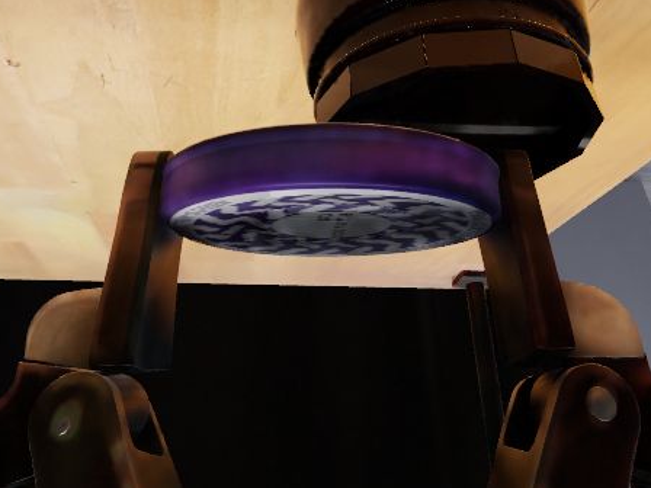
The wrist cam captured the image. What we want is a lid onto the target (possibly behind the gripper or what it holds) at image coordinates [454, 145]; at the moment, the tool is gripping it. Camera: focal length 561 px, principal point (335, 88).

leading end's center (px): (331, 183)
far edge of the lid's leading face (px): (348, 219)
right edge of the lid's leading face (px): (498, 177)
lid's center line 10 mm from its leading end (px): (331, 232)
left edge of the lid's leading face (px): (174, 188)
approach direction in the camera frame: [-0.02, -0.83, 0.56]
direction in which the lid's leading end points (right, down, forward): [0.00, -0.90, 0.43]
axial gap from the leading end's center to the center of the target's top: 9 mm
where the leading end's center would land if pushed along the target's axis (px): (330, 145)

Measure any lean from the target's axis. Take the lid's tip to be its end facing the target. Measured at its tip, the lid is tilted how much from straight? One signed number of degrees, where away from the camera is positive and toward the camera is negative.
-8°

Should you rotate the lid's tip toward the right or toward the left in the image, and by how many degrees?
Toward the left, 2°

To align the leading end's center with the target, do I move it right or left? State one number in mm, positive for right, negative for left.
+26

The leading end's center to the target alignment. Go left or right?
right

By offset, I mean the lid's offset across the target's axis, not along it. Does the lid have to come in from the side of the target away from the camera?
No
